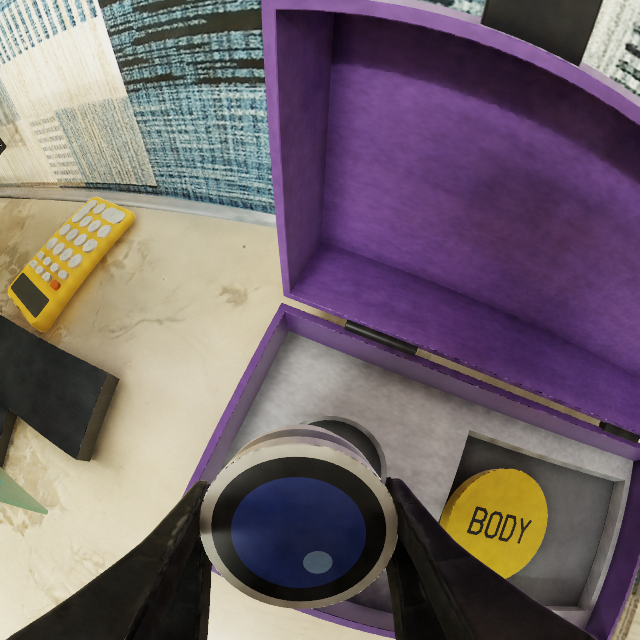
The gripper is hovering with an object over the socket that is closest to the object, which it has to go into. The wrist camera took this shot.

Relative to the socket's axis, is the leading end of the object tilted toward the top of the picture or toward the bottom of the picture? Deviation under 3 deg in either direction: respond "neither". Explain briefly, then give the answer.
Leading end at (300, 483)
30 mm back along its center line: (299, 513)
If it were straight, that would be at (295, 487)
The difference has a component of 26.3 px toward the bottom of the picture
At about 3.07 px/mm, that's 26.3 / 3.07 = 8.6 mm
Its back end leans asin(8.6 / 30) = 17° that way, so its leading end points toward the top of the picture
Answer: up
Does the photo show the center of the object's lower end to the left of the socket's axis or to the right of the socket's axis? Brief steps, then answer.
Leading end at (300, 483), socket at (329, 472)
Gap along the axis ≈ 32.2 mm
Pushed straight in, it lands at (304, 479)
Its miss has a component of 24.5 px to the left
Scale that way ≈ 2.04 px/mm
Offset = 24.5 / 2.04 = 12.0 mm
Answer: left
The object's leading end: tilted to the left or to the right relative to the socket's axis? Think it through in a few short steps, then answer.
Leading end at (300, 483)
30 mm back along its center line: (299, 513)
If it were straight, that would be at (295, 487)
The difference has a component of 3.8 px to the right
At about 3.24 px/mm, that's 3.8 / 3.24 = 1.2 mm
Its back end leans asin(1.2 / 30) = 2° that way, so its leading end points to the left
Answer: left
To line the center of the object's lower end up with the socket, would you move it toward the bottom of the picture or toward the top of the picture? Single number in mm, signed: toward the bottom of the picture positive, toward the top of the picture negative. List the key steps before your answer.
Leading end at (300, 483), socket at (329, 472)
Gap along the axis ≈ 32.2 mm
Pushed straight in, it lands at (304, 479)
Its miss has a component of 8.0 px toward the bottom of the picture
Scale that way ≈ 1.96 px/mm
Offset = 8.0 / 1.96 = 4.1 mm
Answer: -4.1
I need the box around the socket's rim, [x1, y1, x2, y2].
[271, 416, 386, 527]
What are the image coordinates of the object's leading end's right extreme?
(362, 481)
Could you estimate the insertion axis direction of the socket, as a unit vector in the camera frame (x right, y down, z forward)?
[0.00, 0.43, 0.90]
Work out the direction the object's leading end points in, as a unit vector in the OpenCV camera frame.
[-0.04, 0.16, 0.99]
